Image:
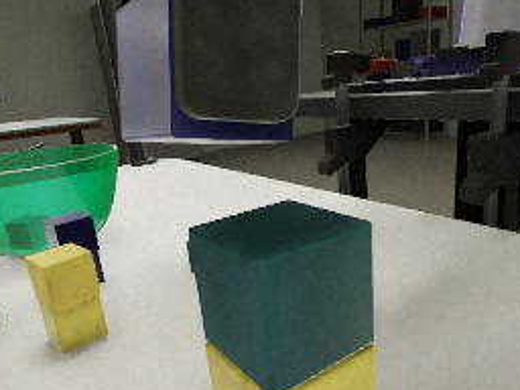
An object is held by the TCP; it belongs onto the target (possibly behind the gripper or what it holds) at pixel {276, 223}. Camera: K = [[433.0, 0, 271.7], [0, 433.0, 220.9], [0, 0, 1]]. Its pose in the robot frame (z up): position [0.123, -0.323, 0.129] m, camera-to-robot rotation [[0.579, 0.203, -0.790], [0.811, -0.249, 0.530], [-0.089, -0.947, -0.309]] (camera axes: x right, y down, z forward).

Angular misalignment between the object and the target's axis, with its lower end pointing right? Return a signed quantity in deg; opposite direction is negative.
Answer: -6

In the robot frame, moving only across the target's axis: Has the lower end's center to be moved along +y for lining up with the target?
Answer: Yes

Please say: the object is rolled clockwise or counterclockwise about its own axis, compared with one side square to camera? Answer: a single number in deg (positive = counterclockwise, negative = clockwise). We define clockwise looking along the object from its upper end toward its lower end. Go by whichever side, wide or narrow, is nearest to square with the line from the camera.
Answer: 29

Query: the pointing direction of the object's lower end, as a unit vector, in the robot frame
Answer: [0.08, -0.17, -0.98]

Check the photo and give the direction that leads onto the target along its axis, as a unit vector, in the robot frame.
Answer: [0.00, 0.00, -1.00]

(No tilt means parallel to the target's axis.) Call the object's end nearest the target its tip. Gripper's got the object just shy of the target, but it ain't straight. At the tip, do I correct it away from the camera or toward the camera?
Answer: Away

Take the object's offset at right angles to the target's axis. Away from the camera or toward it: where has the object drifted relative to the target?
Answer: Away from it

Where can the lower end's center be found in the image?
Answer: [205, 141]

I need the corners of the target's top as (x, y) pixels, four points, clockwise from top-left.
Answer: [184, 226], [289, 197], [375, 220], [257, 263]

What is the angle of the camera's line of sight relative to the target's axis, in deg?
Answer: 72 degrees

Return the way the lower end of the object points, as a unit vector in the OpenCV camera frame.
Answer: [-0.01, 0.99, 0.15]

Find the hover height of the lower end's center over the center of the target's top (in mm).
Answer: 15.1 mm

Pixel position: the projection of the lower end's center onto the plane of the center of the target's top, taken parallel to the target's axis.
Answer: [215, 213]

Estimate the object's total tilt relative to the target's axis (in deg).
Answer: 11 degrees
